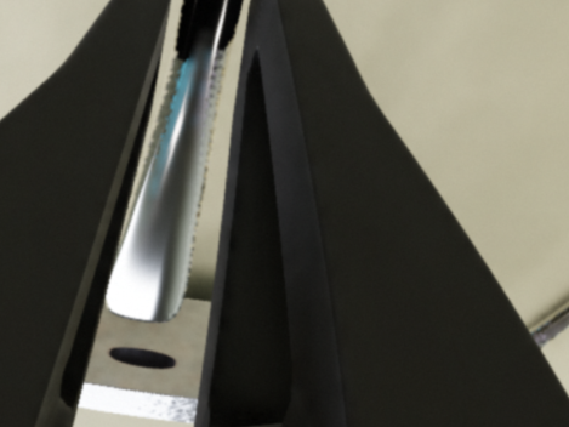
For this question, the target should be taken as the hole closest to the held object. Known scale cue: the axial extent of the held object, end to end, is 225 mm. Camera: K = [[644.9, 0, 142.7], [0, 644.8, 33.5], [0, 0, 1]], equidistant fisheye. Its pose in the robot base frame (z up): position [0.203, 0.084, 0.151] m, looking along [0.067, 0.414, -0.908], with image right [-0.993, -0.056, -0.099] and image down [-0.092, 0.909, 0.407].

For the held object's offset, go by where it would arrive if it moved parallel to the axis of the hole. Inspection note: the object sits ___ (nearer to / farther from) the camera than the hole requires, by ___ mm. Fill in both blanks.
Nearer to, 3.1 mm

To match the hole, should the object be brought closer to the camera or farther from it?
Farther
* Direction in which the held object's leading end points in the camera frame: [-0.11, 0.78, 0.62]

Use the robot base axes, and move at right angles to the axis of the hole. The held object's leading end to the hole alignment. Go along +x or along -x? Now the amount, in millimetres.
-x, 4.3 mm

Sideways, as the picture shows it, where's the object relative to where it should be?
Too far left

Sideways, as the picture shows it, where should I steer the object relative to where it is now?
Further right

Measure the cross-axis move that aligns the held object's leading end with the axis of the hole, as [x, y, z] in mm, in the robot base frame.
[-4.3, -0.3, -2.5]
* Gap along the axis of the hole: 32.1 mm
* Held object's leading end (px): (138, 318)
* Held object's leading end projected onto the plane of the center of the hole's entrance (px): (126, 363)

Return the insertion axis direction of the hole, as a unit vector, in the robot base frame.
[0.08, 0.97, -0.25]

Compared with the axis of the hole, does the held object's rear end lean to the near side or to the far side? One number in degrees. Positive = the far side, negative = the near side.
+1
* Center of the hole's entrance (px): (142, 358)
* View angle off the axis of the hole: 23°
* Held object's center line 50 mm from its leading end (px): (166, 204)
